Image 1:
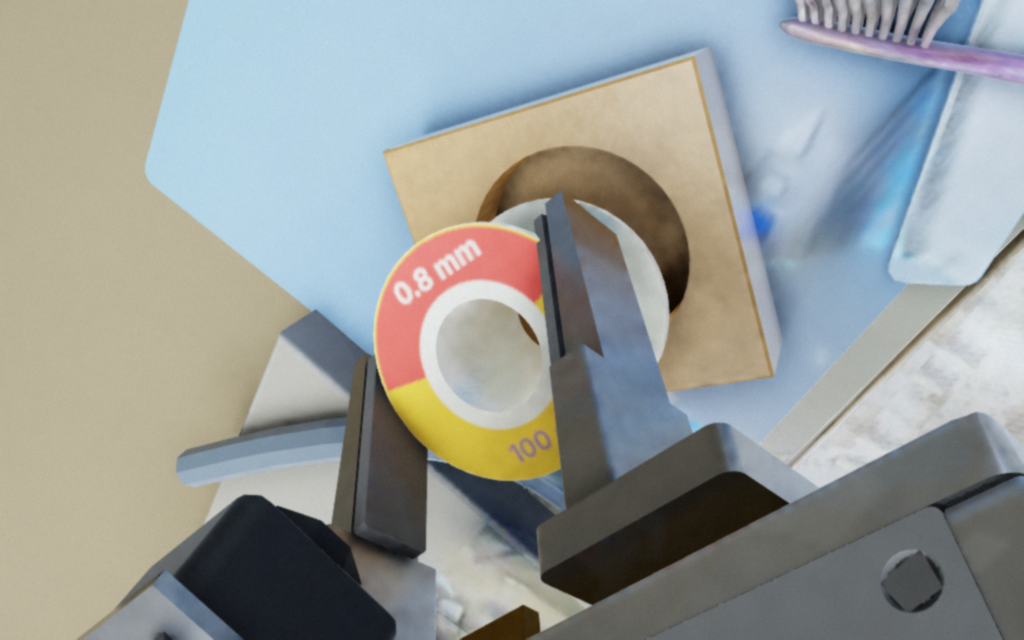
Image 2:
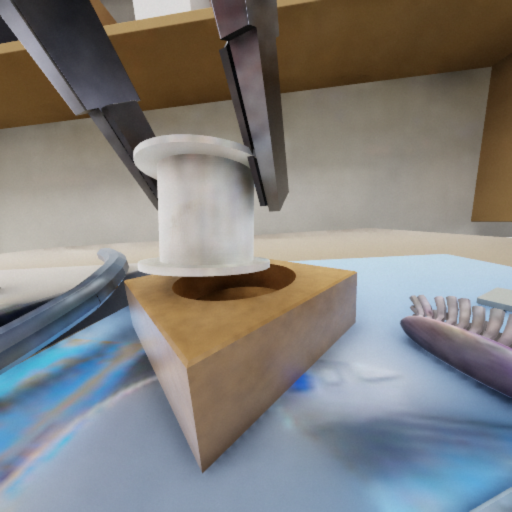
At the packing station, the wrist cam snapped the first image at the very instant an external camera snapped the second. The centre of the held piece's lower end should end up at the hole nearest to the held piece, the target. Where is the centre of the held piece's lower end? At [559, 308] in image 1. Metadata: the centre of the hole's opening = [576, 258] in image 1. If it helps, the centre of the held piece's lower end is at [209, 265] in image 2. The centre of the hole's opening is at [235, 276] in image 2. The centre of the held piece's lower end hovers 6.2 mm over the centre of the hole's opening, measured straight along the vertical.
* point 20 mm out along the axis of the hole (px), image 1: [549, 286]
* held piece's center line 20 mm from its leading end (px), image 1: [525, 331]
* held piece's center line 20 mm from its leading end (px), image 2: [208, 215]
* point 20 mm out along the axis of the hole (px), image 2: [231, 229]
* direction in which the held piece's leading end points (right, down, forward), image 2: [-0.01, 1.00, 0.08]
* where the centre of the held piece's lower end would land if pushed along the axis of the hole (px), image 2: [211, 279]
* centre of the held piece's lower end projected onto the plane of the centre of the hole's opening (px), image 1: [568, 299]

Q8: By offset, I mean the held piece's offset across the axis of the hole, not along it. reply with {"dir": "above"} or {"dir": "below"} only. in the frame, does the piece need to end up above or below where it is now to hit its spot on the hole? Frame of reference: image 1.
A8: {"dir": "above"}

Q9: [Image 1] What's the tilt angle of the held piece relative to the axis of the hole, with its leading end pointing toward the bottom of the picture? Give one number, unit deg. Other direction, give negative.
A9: +6

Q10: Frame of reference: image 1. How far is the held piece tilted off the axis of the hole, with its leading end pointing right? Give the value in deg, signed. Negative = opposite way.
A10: +3

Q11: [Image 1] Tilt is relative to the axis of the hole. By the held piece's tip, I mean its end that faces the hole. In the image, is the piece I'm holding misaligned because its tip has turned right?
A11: Yes

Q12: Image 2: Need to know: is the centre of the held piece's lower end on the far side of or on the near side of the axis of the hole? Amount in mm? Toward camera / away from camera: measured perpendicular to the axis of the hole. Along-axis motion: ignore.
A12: 0.3 mm to the near side

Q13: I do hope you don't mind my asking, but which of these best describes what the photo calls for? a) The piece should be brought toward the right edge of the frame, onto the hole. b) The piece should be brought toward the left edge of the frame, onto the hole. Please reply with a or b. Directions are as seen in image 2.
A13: a

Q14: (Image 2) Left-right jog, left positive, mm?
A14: -10.5 mm
